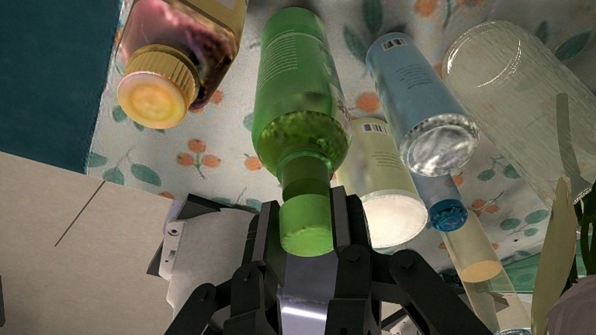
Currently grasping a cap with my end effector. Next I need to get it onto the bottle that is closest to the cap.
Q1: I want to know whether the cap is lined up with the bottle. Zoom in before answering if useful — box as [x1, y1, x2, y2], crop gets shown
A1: [230, 130, 350, 250]
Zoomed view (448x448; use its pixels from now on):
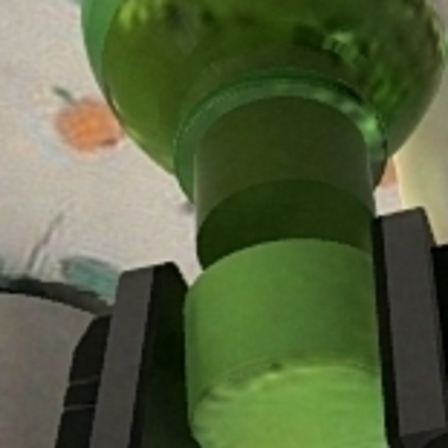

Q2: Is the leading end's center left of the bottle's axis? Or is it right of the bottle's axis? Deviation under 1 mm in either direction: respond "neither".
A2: neither

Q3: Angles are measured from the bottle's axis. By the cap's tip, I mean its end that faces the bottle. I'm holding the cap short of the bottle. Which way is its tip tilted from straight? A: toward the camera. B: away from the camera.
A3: A

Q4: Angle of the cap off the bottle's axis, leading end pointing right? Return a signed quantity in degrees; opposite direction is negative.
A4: 0
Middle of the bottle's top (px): [288, 246]
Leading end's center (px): [292, 304]
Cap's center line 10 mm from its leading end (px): [298, 368]
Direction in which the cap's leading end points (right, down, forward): [-0.05, -0.75, 0.66]
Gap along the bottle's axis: 11 mm
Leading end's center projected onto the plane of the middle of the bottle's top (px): [287, 245]
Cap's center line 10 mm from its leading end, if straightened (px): [297, 364]
